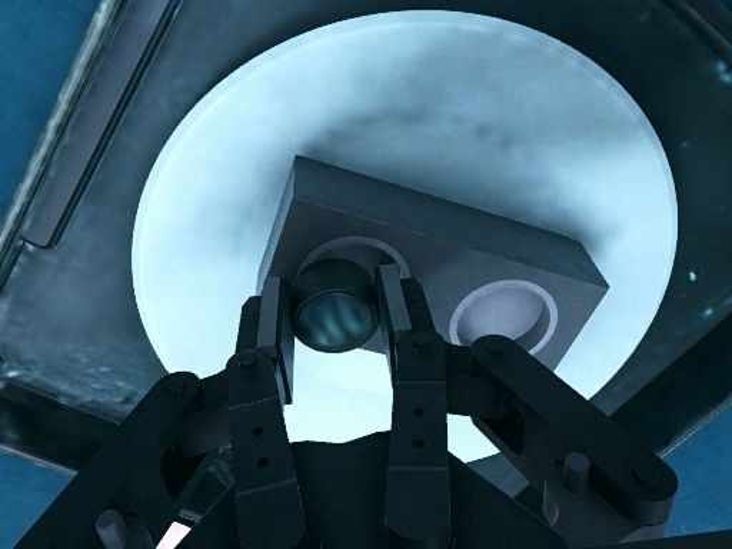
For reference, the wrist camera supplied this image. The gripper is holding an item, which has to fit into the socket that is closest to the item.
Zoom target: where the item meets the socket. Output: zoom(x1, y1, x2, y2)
zoom(170, 160, 410, 400)
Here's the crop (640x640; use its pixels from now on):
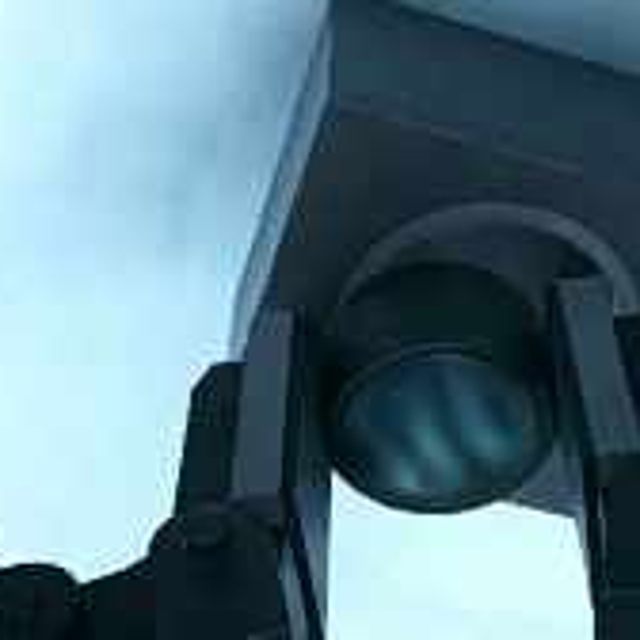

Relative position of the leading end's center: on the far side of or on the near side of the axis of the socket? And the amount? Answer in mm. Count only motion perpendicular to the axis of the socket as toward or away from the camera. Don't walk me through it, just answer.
1.8 mm to the near side

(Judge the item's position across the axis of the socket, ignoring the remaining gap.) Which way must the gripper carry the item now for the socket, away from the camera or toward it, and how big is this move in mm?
Away from the camera, 1.8 mm.

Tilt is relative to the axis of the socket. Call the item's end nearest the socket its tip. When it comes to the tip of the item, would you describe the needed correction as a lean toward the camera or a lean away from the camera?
Away
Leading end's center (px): (434, 351)
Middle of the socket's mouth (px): (488, 336)
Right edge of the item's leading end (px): (548, 343)
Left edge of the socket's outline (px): (355, 344)
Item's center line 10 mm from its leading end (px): (438, 402)
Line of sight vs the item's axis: 38 deg
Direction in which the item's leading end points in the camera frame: [-0.09, -0.59, 0.80]
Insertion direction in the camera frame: [-0.06, -0.55, 0.83]
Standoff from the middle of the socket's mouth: 5.4 mm
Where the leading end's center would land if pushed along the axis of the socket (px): (433, 327)
